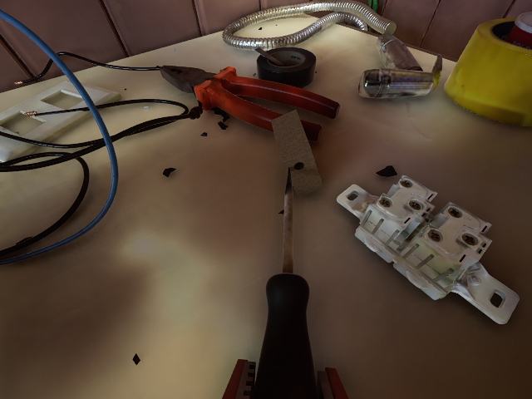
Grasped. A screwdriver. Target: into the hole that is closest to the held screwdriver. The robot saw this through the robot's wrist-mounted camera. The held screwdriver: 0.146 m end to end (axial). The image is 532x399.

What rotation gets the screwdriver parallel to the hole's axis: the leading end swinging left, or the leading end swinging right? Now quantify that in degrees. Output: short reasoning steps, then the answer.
Leading end at (289, 168)
50 mm back along its center line: (288, 248)
If it were straight, that would be at (310, 246)
The difference has a component of 21.9 px left
At about 2.18 px/mm, that's 21.9 / 2.18 = 10.0 mm
Its rear end leans asin(10.0 / 50) = 12° that way, so its leading end points right
Answer: Left, 12°
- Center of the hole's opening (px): (299, 166)
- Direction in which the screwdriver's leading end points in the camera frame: [0.07, -0.81, 0.58]
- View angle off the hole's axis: 47°
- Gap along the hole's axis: 0.7 mm
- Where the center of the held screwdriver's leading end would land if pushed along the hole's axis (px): (289, 167)
